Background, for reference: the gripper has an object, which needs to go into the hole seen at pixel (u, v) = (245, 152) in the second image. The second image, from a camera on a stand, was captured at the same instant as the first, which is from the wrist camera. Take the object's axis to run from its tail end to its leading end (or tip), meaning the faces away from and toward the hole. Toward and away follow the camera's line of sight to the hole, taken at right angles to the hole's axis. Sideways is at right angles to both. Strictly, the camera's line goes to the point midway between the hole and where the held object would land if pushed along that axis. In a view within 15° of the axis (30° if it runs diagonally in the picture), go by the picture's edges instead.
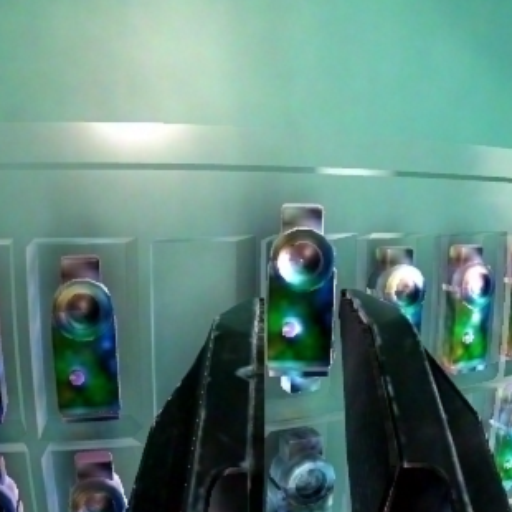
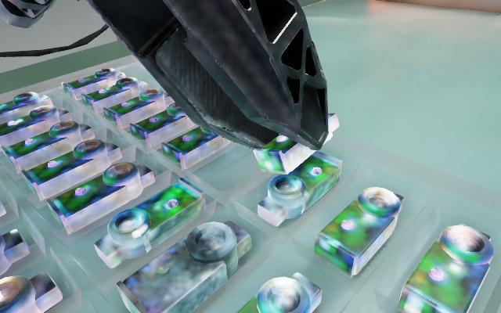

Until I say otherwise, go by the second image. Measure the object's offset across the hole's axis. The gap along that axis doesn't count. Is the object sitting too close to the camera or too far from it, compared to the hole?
Too close
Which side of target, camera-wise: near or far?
Near.
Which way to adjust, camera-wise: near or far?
Far.
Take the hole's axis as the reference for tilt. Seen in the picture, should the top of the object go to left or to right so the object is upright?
right
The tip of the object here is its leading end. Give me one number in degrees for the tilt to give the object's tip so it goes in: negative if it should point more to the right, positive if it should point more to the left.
+18.2°
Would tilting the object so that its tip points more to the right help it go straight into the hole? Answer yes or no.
no
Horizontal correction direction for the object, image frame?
left
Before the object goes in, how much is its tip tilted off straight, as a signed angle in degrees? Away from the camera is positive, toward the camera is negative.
-10.9°
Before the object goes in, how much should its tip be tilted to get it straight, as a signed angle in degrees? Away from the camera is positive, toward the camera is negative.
+10.9°
